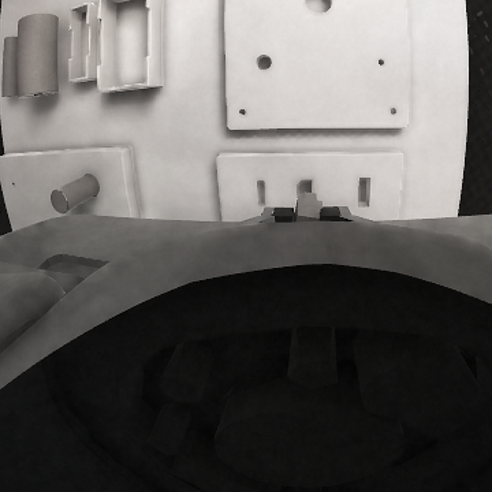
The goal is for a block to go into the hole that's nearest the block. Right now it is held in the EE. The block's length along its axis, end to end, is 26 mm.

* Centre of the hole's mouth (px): (304, 194)
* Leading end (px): (305, 205)
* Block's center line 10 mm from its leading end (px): (306, 215)

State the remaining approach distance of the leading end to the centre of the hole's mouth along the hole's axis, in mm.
Hard to tell from this far: roughly 13 to 33 mm. A closer look would settle it.
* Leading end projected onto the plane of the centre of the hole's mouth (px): (304, 191)

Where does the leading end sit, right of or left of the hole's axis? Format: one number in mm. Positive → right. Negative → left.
0.2

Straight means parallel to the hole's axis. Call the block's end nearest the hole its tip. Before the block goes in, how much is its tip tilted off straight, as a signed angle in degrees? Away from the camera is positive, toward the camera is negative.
-12°

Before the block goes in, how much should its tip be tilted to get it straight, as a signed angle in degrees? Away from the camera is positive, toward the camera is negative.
+12°
